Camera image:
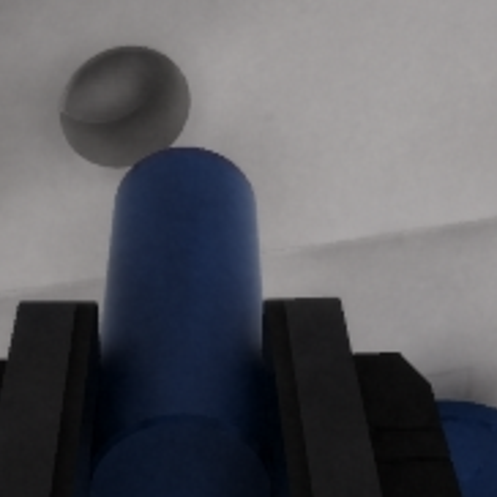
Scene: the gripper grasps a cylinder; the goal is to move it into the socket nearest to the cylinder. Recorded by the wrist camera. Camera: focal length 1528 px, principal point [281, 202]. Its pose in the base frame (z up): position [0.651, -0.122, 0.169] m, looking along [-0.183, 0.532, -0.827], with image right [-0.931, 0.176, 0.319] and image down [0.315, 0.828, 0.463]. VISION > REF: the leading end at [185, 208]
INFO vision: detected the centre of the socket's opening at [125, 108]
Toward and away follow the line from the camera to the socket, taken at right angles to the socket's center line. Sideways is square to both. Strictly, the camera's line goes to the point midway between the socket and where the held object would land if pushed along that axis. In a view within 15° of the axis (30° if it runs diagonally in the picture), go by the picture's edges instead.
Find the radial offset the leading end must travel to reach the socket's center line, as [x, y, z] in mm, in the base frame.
[0.3, -0.3, 0.0]
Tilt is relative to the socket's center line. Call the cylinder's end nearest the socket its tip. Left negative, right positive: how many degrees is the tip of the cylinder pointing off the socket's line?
13°
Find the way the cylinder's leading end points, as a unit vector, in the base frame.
[-0.25, 0.07, -0.96]
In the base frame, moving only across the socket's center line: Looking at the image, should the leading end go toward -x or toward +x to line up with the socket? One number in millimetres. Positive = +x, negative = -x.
+0.3
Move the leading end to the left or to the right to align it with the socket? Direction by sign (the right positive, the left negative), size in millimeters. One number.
-0.3
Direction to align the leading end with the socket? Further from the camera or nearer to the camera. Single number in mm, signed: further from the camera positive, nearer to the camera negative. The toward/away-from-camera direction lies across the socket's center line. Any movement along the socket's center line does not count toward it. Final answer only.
-0.4
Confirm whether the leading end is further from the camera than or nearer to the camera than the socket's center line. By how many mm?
Further, 0.4 mm
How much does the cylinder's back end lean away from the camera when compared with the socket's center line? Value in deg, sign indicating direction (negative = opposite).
-7
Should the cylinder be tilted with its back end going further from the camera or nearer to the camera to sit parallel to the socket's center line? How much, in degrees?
Further, 7 degrees
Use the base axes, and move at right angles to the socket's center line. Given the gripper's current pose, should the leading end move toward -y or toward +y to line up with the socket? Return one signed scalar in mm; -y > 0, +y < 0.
+0.3
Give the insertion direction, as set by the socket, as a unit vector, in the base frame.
[0.00, 0.00, -1.00]
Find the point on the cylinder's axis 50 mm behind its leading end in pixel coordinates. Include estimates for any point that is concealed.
[187, 490]
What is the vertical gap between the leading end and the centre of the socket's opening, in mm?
26.8 mm
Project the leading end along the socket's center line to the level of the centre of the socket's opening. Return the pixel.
[129, 109]
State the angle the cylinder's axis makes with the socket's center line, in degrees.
15 degrees
